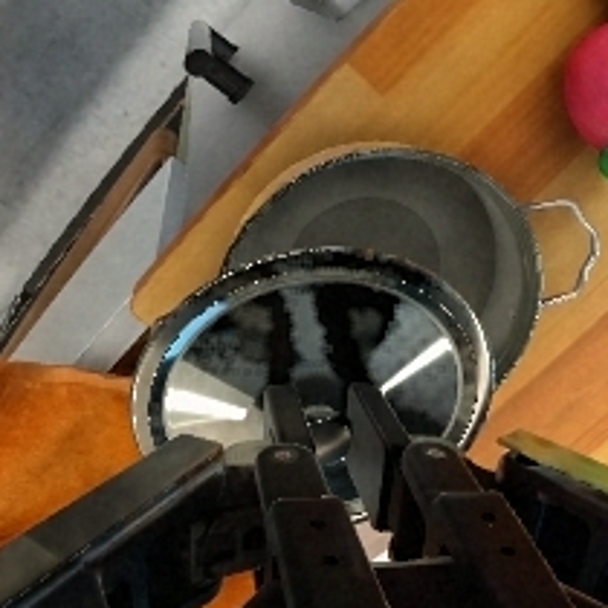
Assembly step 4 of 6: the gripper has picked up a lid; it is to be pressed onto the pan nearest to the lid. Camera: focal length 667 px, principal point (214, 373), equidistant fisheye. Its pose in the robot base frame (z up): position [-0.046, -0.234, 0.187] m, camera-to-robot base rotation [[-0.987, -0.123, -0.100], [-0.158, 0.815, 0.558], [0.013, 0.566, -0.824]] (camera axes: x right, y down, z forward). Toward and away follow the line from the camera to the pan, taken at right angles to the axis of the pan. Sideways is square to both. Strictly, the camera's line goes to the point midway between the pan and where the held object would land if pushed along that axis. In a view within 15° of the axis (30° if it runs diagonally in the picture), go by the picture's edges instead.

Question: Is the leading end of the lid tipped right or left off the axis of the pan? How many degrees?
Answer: 1° right
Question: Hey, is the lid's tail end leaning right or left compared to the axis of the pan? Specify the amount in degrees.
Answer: 1° left
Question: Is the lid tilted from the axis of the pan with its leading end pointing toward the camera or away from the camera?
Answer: Toward
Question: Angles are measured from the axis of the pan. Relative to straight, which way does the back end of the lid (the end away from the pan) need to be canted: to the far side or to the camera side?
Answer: Camera side
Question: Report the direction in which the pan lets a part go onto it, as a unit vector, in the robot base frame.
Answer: [0.00, 0.00, -1.00]
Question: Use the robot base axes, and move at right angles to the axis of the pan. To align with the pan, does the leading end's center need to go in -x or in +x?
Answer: -x
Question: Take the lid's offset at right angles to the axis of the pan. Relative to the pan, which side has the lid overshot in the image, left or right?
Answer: Left
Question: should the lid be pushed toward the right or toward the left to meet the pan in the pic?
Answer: toward the right
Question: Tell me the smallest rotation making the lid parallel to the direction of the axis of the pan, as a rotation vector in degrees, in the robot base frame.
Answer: [3, 1, 0]
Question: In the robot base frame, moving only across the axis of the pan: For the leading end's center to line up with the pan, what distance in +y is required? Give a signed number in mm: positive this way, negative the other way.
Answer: -19.7
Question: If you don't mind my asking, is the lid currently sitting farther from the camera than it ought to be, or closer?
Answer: farther
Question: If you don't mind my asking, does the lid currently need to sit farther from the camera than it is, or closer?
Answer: closer
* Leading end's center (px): (315, 409)
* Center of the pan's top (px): (386, 316)
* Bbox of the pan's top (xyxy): [212, 147, 543, 448]
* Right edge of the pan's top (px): (543, 263)
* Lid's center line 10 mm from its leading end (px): (320, 435)
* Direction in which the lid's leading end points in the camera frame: [-0.01, -0.61, 0.79]
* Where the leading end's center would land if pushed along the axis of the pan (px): (305, 364)
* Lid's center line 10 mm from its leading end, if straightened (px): (320, 433)
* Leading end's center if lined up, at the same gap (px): (404, 358)
